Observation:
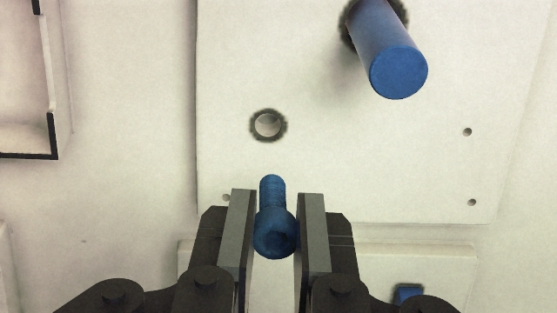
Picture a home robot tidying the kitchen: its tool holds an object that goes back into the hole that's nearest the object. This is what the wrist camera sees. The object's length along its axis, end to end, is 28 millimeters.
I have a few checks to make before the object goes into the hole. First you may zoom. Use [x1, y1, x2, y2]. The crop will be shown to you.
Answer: [180, 60, 380, 260]
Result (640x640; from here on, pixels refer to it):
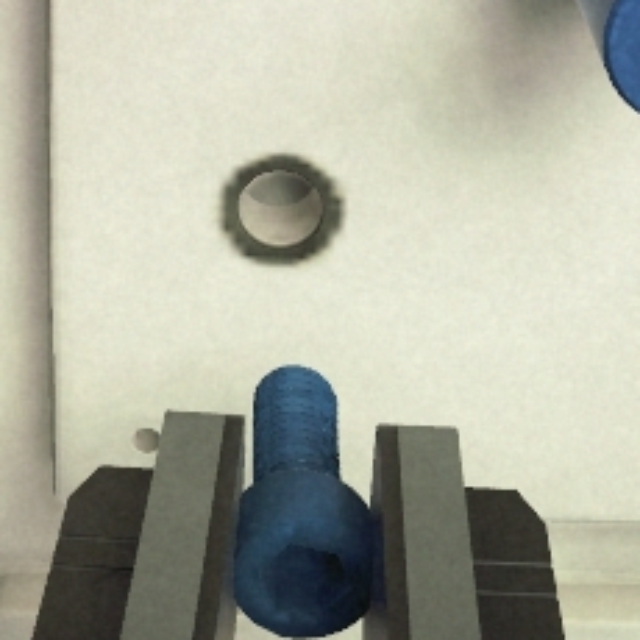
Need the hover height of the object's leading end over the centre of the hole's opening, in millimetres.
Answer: 33.1 mm
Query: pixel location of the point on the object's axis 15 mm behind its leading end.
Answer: (300, 492)
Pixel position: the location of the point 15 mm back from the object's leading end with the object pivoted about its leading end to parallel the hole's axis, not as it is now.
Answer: (301, 492)
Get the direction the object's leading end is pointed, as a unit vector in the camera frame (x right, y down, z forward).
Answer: [-0.04, -0.50, 0.86]
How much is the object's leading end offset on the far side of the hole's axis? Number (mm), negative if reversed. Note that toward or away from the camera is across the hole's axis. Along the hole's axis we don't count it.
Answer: 2.9
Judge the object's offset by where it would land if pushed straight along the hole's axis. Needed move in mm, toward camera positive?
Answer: 2.9 mm
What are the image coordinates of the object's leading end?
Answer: (295, 400)
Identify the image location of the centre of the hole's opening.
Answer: (280, 211)
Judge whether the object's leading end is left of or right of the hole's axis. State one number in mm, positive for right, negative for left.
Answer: 0.2
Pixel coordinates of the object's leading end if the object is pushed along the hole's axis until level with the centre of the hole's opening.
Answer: (283, 235)
